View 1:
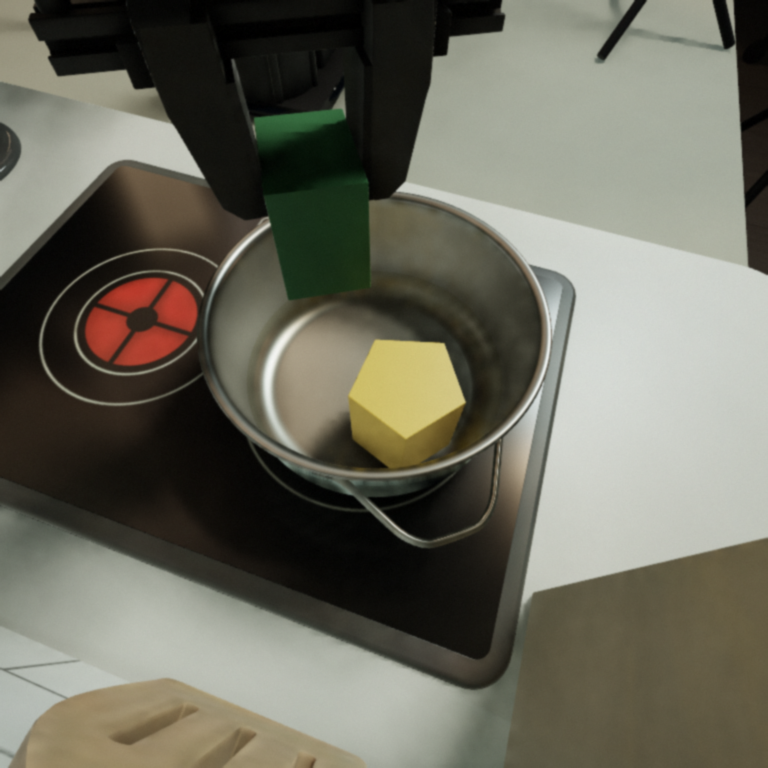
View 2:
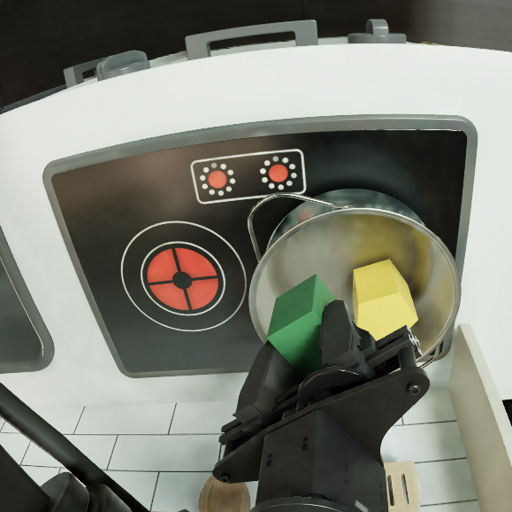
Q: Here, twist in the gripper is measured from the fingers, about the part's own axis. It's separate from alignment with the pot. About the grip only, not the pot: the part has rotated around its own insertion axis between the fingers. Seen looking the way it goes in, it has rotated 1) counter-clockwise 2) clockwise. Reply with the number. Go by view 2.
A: 2

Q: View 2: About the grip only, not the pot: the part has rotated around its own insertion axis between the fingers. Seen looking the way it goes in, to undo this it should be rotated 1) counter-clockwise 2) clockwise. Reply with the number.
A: 1

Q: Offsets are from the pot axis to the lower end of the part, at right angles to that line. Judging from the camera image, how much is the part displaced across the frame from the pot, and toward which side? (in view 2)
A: 21.6 mm toward the left

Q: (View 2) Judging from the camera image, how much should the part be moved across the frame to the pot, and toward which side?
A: 21.6 mm toward the right

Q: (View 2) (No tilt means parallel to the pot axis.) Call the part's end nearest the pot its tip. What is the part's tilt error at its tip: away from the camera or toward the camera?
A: The tip is off by 5.3° away from the camera.

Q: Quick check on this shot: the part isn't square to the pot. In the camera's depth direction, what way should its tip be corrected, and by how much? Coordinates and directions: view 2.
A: Toward the camera, 5.3°

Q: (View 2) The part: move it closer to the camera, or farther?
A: Farther

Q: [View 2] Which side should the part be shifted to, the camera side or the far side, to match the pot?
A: The far side, 7.6 mm.

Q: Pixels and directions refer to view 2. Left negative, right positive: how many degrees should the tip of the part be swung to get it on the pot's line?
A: -2.6°
